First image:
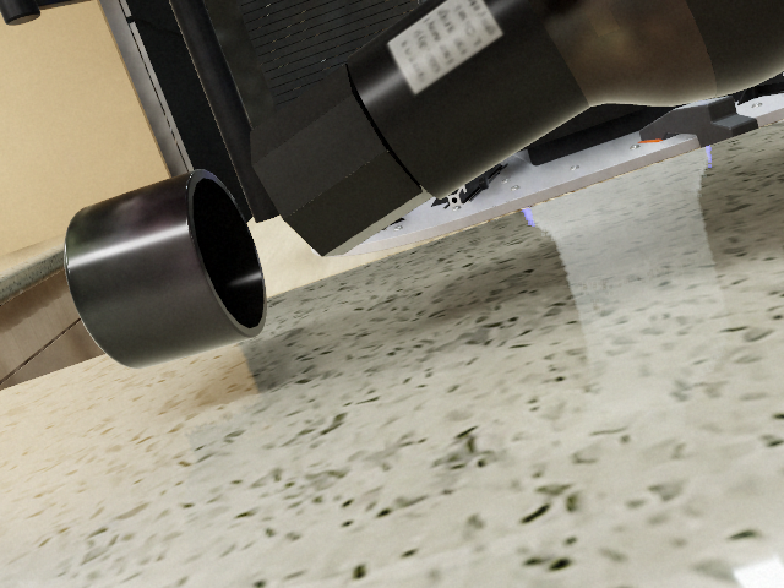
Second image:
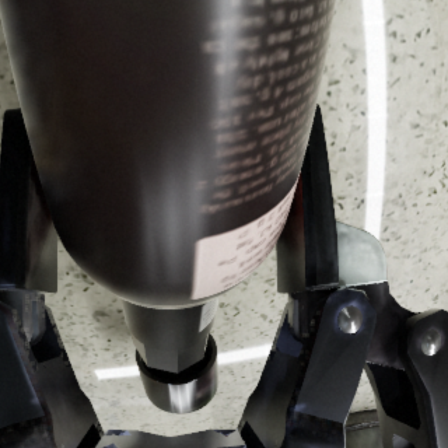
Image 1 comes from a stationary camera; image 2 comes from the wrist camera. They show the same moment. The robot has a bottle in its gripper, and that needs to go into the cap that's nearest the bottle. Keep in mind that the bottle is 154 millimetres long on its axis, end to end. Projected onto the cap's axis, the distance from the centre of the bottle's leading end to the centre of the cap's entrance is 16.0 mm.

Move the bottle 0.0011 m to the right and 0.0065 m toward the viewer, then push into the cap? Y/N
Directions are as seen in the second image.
No. That move goes the wrong way. Swing the bottle's back end 3° to the left and 17° away from the viewer, pivoting on its leading end. Move the bottle 0.0011 m to the right and 0.0065 m away from the viewer. Then guide it straight in.
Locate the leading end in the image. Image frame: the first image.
[297, 195]
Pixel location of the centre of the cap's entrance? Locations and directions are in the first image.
[229, 253]
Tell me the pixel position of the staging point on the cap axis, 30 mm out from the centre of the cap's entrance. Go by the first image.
[380, 207]
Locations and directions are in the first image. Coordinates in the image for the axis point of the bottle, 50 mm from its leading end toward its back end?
[532, 35]
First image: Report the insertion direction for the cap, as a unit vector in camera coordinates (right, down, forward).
[-0.95, 0.27, 0.15]
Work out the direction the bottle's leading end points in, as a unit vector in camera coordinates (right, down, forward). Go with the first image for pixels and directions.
[-0.82, 0.50, 0.28]
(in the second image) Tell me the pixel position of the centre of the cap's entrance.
[175, 350]
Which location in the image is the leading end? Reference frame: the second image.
[171, 337]
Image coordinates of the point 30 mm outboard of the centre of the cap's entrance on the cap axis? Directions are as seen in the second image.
[168, 298]
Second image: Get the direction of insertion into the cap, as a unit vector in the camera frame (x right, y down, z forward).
[0.10, 0.86, 0.50]
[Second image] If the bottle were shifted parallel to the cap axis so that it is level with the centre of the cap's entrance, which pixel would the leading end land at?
[174, 363]
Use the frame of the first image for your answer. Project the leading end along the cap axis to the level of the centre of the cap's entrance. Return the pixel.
[218, 220]
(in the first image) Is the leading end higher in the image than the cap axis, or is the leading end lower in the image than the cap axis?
Higher
